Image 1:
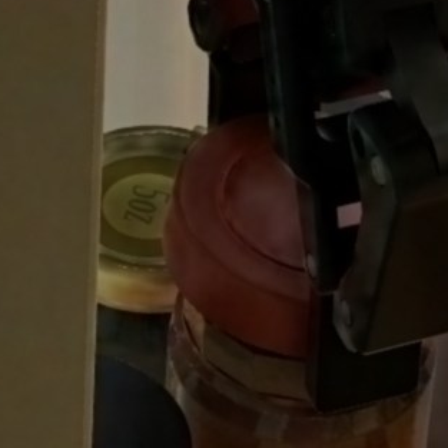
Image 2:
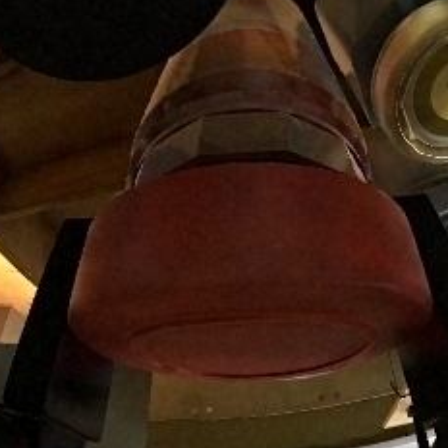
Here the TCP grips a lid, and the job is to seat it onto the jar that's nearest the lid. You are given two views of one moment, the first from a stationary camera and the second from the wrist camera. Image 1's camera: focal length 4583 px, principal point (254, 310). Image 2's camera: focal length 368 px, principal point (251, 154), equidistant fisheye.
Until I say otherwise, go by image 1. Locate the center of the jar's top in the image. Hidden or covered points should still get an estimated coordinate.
(308, 271)

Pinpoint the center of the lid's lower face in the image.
(299, 257)

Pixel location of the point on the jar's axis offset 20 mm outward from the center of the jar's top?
(313, 201)

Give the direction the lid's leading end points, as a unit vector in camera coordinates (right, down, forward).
[-0.18, 0.69, 0.70]

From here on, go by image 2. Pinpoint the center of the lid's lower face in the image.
(250, 271)

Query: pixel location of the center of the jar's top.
(251, 256)

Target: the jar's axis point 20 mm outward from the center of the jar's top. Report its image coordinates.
(255, 357)

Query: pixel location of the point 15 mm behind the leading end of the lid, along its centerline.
(253, 356)

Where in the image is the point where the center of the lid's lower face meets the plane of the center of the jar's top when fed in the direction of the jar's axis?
(249, 248)

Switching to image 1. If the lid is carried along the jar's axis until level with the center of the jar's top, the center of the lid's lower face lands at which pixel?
(298, 274)

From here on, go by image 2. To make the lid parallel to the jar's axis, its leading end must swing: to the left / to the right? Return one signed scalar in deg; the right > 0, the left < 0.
0

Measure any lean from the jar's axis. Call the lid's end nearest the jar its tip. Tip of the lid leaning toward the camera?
Yes

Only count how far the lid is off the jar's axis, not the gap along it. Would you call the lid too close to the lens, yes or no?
Yes

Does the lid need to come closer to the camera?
No.

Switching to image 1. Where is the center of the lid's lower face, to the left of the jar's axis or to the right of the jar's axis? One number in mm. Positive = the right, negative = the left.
-2

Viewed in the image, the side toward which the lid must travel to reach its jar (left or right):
Right
